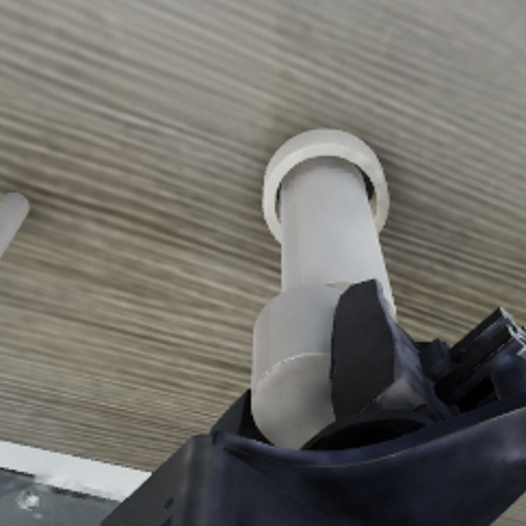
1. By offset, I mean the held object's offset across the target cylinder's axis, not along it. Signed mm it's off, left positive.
6.8 mm
